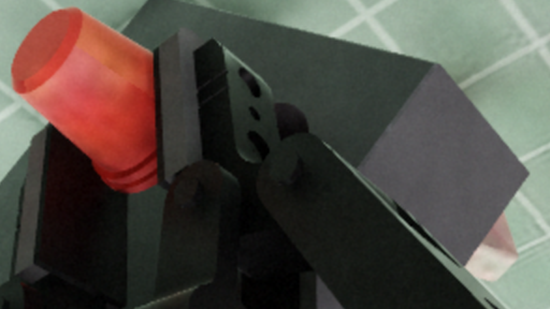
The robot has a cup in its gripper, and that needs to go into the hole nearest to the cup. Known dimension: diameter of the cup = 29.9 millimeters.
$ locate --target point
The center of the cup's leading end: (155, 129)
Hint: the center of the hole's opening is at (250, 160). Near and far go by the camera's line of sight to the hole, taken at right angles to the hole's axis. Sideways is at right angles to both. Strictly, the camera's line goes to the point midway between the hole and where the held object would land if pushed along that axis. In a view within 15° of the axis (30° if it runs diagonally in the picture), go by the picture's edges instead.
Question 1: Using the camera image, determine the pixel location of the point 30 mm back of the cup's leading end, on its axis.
(45, 49)
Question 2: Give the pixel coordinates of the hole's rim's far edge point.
(221, 136)
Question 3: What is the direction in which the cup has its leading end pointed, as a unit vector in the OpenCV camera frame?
[0.64, 0.51, 0.57]
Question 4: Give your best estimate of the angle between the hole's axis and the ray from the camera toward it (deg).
55.8°
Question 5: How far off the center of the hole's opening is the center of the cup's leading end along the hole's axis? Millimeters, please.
21.8 mm
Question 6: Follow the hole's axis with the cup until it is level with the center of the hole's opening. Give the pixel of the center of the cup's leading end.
(221, 185)
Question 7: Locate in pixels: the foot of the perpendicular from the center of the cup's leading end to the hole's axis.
(185, 101)
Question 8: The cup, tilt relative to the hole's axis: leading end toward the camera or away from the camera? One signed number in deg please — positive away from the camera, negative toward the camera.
4.1
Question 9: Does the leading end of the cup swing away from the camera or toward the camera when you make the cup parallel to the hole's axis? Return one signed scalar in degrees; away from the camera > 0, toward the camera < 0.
-4.1
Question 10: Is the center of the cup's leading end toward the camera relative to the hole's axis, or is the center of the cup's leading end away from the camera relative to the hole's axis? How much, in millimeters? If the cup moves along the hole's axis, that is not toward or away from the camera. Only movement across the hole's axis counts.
away, 2.0 mm
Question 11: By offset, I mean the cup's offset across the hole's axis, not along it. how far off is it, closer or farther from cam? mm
farther, 2.0 mm
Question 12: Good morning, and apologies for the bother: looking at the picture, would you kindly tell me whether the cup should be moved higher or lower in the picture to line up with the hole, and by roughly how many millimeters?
Higher, by 8.5 mm
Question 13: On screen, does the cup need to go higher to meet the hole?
Yes
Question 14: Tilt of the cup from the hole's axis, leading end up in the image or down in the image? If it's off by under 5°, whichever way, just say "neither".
neither
